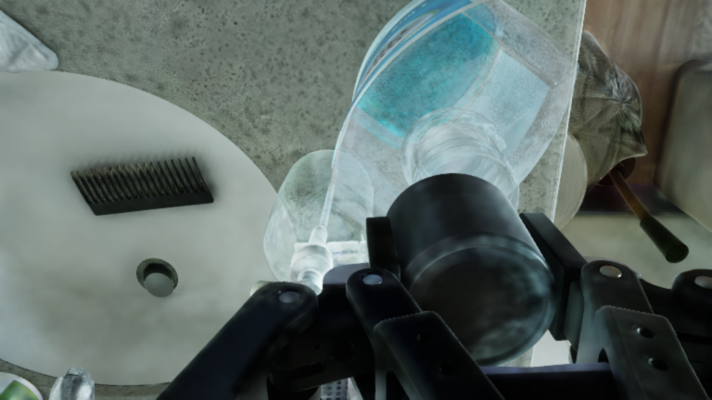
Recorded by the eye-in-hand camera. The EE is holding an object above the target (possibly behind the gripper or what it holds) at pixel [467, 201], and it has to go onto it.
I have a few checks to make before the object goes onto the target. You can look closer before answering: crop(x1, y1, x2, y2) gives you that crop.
crop(290, 100, 560, 370)
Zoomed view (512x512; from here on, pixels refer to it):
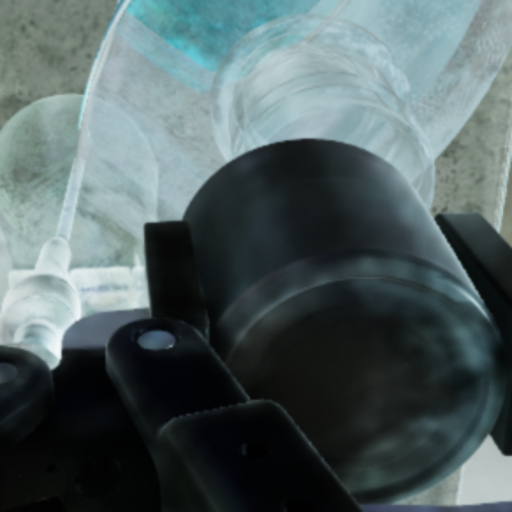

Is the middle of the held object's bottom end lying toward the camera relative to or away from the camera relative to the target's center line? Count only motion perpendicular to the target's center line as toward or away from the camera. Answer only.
Away

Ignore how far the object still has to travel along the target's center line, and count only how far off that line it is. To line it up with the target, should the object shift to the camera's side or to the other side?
the camera's side

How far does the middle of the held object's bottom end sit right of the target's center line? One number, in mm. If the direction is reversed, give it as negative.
-8.4

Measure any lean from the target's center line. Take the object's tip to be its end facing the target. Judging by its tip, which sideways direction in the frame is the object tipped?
Left

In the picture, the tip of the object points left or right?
left

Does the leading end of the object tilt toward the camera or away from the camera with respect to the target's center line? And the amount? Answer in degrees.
0°

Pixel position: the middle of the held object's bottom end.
(302, 252)

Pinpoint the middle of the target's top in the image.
(336, 191)

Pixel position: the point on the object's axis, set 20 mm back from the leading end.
(324, 311)

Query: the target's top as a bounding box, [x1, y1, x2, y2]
[239, 101, 435, 276]

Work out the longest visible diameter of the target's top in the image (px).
199

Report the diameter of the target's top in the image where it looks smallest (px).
173

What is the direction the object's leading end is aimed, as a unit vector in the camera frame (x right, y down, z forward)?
[-0.01, -0.38, 0.92]

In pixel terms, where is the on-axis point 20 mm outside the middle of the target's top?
(353, 243)

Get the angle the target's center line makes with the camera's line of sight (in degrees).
26

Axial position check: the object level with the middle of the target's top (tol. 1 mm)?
No

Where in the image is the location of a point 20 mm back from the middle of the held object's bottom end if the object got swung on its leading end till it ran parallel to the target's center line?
(316, 314)

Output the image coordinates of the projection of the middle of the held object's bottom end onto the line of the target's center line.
(348, 226)

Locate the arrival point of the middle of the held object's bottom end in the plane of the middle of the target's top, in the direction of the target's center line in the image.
(293, 216)
